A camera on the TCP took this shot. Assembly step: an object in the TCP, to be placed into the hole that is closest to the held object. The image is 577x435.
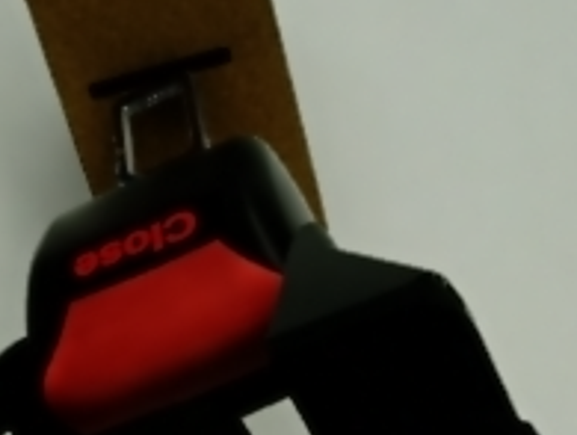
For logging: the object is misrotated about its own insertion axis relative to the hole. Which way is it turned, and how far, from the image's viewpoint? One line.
counterclockwise 12 degrees
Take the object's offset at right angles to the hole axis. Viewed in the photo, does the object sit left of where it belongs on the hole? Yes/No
Yes
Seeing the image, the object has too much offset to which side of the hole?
The left
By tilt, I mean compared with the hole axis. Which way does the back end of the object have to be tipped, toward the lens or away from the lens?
Toward the lens
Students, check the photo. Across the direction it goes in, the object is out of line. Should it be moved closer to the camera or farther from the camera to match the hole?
Closer
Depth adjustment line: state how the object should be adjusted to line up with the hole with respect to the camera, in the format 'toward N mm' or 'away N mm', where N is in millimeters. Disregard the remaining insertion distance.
toward 1.8 mm
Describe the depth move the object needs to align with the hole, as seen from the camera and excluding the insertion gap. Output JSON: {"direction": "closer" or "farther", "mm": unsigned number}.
{"direction": "closer", "mm": 1.8}
